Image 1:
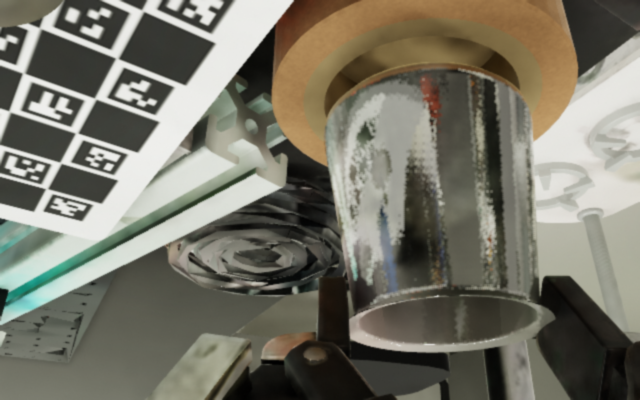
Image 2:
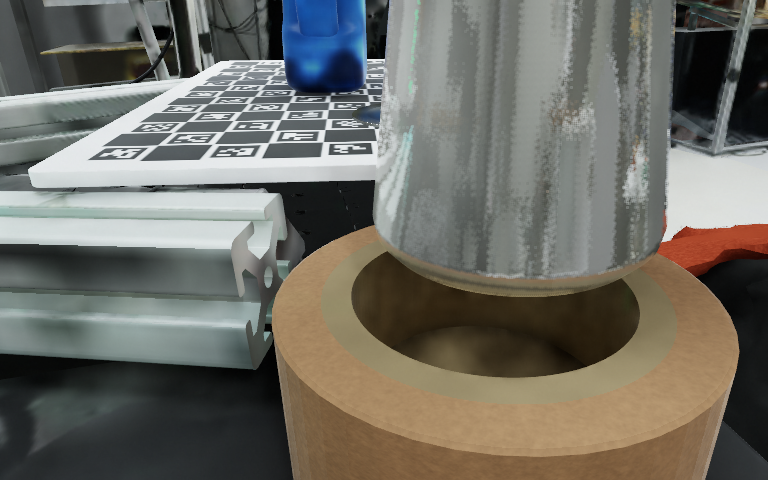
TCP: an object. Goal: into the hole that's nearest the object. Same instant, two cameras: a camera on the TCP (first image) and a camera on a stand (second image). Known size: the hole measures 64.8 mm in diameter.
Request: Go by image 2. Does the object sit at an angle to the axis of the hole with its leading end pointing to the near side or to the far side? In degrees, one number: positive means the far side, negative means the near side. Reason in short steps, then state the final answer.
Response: If it were straight, the object would be seen about 66° from end-on
It's seen about 65° from end-on
Its tail end leans 66 - 65 = 1° to the near side, so its leading end points to the far side
=> +1
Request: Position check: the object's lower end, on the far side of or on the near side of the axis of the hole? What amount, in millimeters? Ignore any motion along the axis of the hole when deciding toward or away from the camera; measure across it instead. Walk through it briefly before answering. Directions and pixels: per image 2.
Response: Image 2: leading end at (509, 236), hole at (488, 288)
Image 1: leading end at (423, 118), hole at (420, 105)
Let g be the gap along the axis, d the offset away from image 2's camera, and s the offset to the right in image 2
s ≈ 4.1 mm
In image 2 it looks 12.5 mm out along the axis: 0.87 g + 0.49 d - 0.01 s = 12.5
In image 1 it looks 4.2 mm out along the axis: 0.79 g - 0.54 d - 0.29 s = 4.2
Solving: g = 11.0 mm, d = 6.1 mm
=> 6.1 mm to the far side
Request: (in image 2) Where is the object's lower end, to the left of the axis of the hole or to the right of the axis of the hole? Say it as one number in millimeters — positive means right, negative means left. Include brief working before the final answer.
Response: Leading end at (509, 236), hole at (488, 288)
Gap along the axis ≈ 11.0 mm
Pushed straight in, it lands at (507, 277)
Its miss has a component of 17.7 px right
Scale that way ≈ 4.3 px/mm
Offset = 17.7 / 4.3 = 4.1 mm
=> +4.1
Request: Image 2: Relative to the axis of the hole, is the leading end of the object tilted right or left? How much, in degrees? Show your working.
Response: Leading end at (509, 236)
30 mm back along its center line: (515, 107)
If it were straight, that would be at (518, 106)
The difference has a component of 3.3 px left
At about 4.88 px/mm, that's 3.3 / 4.88 = 0.7 mm
Its tail end leans asin(0.7 / 30) = 1° that way, so its leading end points right
=> 1° right
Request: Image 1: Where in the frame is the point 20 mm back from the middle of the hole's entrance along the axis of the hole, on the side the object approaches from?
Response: (424, 154)
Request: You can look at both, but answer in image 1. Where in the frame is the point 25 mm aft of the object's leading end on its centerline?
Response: (429, 187)
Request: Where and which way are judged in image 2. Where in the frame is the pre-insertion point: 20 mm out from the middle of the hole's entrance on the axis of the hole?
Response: (492, 208)
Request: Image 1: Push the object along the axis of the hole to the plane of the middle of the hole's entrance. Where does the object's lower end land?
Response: (420, 91)
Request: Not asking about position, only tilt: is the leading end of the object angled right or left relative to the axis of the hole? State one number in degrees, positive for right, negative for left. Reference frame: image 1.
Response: 0
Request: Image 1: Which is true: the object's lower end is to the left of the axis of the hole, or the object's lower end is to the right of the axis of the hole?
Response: right
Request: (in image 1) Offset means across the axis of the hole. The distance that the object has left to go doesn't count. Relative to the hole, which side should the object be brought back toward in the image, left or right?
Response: Left
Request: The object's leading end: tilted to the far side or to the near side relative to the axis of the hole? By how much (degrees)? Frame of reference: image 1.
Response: 2° to the near side
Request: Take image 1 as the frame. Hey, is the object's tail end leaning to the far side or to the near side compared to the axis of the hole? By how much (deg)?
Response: 2° to the far side
